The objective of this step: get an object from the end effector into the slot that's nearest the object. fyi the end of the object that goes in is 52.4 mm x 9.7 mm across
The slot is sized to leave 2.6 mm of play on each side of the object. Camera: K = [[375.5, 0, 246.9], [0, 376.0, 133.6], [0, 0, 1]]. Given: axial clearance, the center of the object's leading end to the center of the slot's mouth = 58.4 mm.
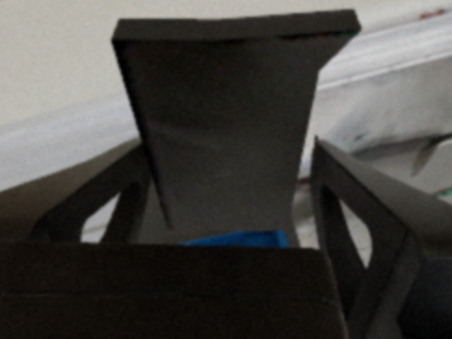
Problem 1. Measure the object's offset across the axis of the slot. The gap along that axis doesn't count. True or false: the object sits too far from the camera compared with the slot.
False

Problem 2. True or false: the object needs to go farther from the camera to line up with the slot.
True

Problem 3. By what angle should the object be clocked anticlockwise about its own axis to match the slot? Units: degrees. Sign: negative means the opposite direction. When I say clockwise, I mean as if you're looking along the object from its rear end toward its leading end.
11

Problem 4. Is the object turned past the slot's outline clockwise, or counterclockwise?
clockwise

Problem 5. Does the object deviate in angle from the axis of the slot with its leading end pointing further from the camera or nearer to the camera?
nearer
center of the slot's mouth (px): (230, 247)
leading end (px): (228, 221)
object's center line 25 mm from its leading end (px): (223, 190)
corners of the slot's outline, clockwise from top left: (180, 245), (274, 225), (281, 249), (182, 270)
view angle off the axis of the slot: 22°
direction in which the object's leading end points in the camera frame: [0.03, 0.67, 0.74]
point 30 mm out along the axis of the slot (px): (226, 225)
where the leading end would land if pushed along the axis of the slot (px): (235, 266)
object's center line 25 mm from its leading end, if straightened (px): (223, 194)
